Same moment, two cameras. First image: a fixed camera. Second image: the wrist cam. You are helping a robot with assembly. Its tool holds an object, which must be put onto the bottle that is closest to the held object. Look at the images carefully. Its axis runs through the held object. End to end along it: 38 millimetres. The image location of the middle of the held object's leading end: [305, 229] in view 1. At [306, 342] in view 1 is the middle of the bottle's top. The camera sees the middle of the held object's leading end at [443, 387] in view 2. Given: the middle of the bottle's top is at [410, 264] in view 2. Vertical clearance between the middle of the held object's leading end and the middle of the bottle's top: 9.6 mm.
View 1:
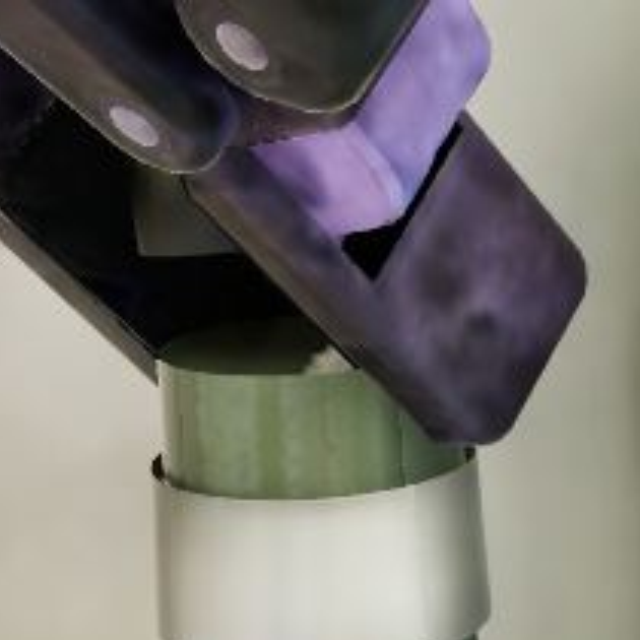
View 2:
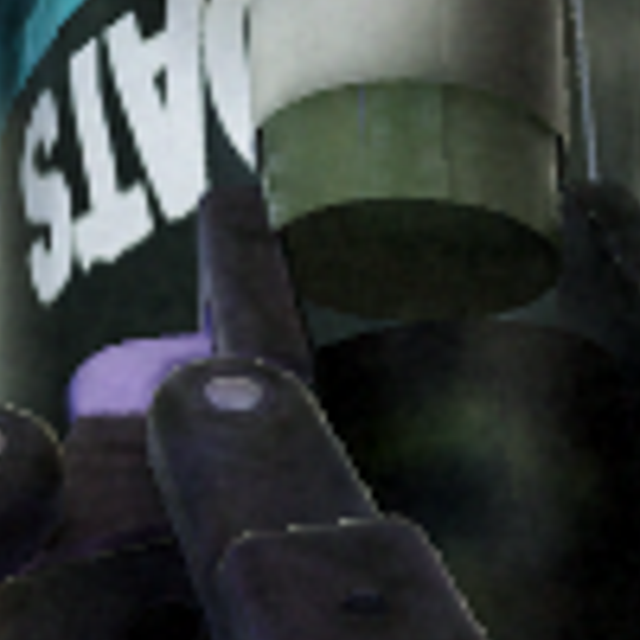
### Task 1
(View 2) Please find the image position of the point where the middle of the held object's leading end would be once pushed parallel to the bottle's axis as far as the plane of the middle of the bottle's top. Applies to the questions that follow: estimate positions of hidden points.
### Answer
[439, 282]
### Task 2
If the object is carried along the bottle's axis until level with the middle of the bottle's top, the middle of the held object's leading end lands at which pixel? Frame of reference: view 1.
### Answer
[311, 332]
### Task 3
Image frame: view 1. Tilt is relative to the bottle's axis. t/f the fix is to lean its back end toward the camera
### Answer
true
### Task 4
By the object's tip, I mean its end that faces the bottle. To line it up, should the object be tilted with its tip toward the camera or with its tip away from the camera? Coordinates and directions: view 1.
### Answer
Tilt it 4° with its tip away from the camera.
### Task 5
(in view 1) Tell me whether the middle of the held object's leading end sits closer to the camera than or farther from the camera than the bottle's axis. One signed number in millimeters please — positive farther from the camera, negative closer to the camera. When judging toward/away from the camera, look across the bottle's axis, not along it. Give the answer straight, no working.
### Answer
5
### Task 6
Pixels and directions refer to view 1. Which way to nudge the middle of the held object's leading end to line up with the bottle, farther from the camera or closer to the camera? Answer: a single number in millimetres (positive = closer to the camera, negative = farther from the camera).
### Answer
5
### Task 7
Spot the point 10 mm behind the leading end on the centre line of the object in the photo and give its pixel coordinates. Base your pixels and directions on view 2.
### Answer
[460, 507]
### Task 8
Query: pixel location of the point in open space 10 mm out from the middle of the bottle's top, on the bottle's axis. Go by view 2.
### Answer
[413, 375]
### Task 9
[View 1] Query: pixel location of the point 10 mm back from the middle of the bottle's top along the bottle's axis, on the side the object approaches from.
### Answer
[299, 232]
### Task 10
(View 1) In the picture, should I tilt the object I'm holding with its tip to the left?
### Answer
Yes
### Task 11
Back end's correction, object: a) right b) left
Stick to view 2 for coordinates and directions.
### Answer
b
